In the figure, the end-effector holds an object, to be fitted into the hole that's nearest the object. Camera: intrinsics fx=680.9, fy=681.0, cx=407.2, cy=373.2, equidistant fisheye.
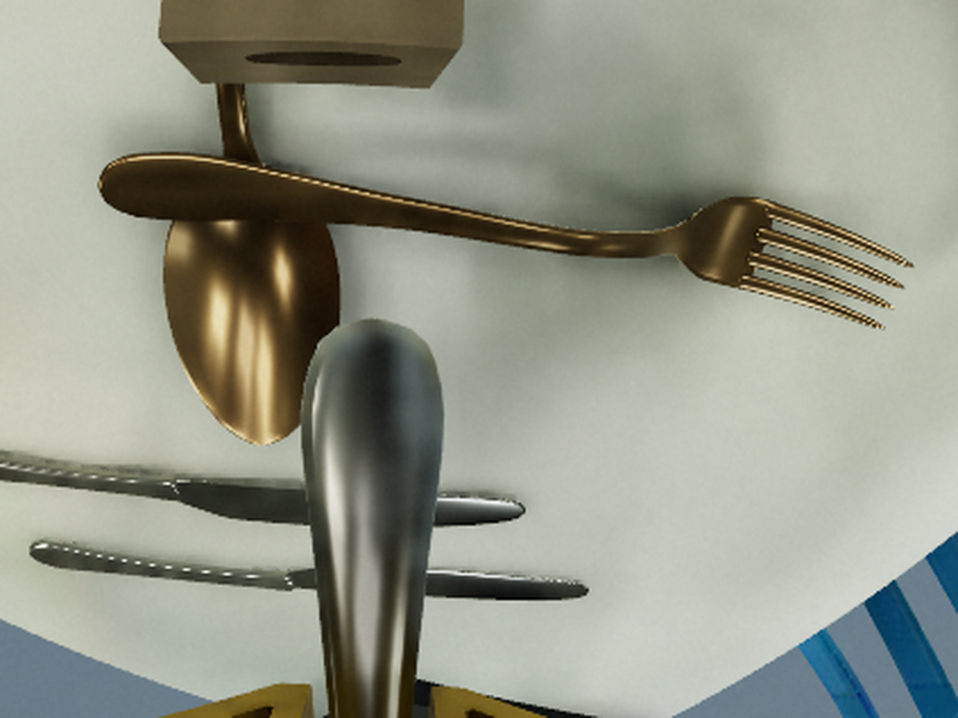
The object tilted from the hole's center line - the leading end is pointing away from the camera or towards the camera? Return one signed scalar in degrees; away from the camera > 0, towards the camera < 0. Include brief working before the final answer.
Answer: Leading end at x=375, y=317
30 mm back along its center line: x=369, y=564
If it were straight, that would be at x=368, y=546
The difference has a component of 21.6 px towards the camera
At about 3.68 px/mm, that's 21.6 / 3.68 = 5.9 mm
Its back end leans asin(5.9 / 30) = 11° that way, so its leading end points away from the camera
Answer: 11

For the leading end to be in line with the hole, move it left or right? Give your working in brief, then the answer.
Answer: Leading end at x=375, y=317, hole at x=322, y=59
Gap along the axis ≈ 31.8 mm
Pushed straight in, it lands at x=386, y=50
Its miss has a component of 63.1 px right
Scale that way ≈ 8.29 px/mm
Offset = 63.1 / 8.29 = 7.6 mm
Answer: Left

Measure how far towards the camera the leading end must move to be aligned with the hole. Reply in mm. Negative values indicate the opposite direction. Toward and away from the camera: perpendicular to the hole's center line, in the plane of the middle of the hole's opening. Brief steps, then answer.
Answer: Leading end at x=375, y=317, hole at x=322, y=59
Gap along the axis ≈ 31.8 mm
Pushed straight in, it lands at x=386, y=50
Its miss has a component of 11.0 px towards the camera
Scale that way ≈ 1.95 px/mm
Offset = 11.0 / 1.95 = 5.6 mm
Answer: -5.6
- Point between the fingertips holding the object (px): x=371, y=705
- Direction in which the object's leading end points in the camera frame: [0.03, -1.00, -0.02]
